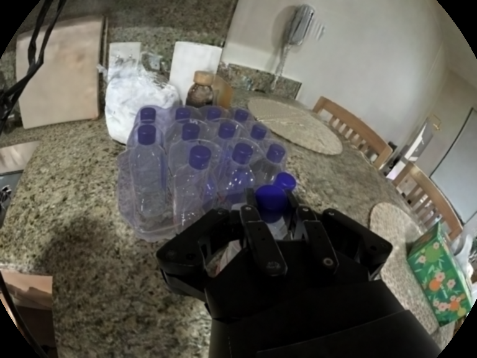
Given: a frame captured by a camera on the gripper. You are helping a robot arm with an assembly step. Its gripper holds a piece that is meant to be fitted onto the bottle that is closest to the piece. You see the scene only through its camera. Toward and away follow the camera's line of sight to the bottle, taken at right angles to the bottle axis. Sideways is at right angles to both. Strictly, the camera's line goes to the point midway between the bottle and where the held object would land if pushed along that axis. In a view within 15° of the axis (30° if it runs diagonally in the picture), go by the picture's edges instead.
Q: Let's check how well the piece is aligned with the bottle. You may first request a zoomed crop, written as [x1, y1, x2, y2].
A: [200, 160, 300, 260]
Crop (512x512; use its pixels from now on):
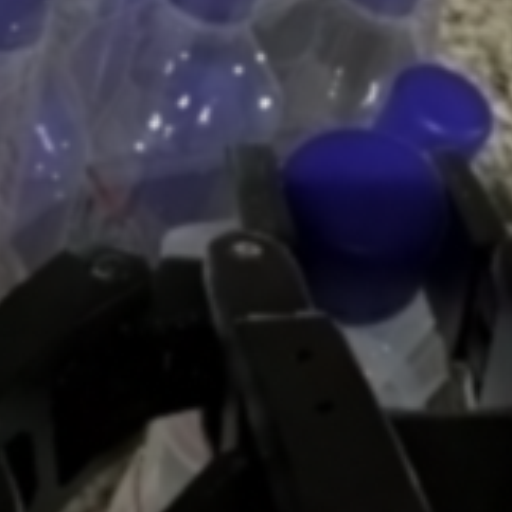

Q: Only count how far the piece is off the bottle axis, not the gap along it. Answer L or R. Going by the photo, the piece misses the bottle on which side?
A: L

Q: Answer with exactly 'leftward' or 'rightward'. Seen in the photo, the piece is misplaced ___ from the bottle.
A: leftward

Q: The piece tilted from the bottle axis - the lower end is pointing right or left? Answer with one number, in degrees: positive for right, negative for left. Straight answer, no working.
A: 9

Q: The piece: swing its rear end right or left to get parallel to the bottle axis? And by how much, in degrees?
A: right, 9 degrees

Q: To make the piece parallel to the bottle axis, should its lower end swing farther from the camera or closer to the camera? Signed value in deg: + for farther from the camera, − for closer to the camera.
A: -10
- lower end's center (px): (345, 257)
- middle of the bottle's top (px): (394, 348)
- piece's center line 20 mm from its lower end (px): (365, 186)
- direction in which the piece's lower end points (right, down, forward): [-0.05, 0.71, 0.71]
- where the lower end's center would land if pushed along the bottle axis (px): (309, 312)
